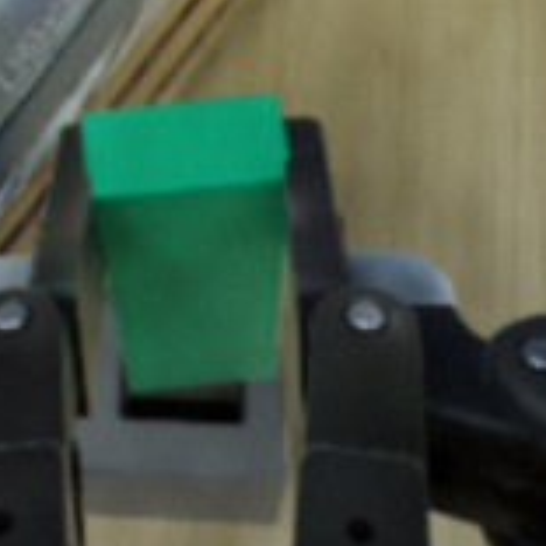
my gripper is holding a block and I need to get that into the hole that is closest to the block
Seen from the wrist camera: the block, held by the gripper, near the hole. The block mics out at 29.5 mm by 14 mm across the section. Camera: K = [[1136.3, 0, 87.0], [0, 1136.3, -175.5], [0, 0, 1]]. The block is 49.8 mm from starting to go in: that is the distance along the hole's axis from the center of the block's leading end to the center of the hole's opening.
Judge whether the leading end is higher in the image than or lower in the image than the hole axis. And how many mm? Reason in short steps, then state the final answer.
Leading end at [198, 349], hole at [181, 387]
Gap along the axis ≈ 49.8 mm
Pushed straight in, it lands at [197, 417]
Its miss has a component of 30.6 px toward the bottom of the picture
Scale that way ≈ 4.57 px/mm
Offset = 30.6 / 4.57 = 6.7 mm
So: Lower, 6.7 mm
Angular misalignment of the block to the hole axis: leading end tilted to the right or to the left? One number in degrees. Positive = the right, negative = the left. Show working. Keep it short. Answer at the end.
Leading end at [198, 349]
50 mm back along its center line: [191, 252]
If it were straight, that would be at [200, 254]
The difference has a component of 8.3 px to the left
At about 5.89 px/mm, that's 8.3 / 5.89 = 1.4 mm
Its back end leans asin(1.4 / 50) = 2° that way, so its leading end points to the right
So: 2
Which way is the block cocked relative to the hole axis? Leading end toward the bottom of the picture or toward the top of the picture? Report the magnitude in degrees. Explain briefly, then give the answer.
Leading end at [198, 349]
50 mm back along its center line: [191, 252]
If it were straight, that would be at [200, 254]
The difference has a component of 2.2 px toward the top of the picture
At about 5.86 px/mm, that's 2.2 / 5.86 = 0.4 mm
Its back end leans asin(0.4 / 50) = 0° that way
So: 0 deg
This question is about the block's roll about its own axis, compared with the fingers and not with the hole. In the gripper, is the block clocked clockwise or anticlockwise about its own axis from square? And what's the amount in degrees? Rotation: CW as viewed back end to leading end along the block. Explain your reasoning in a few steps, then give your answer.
Across its leading end, its midline runs from [126, 356] to [270, 341]
Square in the fingers, that would run from [126, 348] to [271, 350]
So it's rolled about 6° anticlockwise
So: Anticlockwise, 6 deg
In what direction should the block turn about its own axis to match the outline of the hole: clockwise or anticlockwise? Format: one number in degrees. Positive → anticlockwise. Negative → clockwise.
-7
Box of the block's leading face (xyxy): [123, 306, 277, 393]
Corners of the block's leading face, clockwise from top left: [123, 321], [264, 306], [277, 378], [129, 393]
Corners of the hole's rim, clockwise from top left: [119, 351], [245, 356], [247, 425], [116, 418]
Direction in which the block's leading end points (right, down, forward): [0.09, 0.67, 0.74]
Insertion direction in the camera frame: [0.07, 0.67, 0.74]
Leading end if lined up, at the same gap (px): [180, 315]
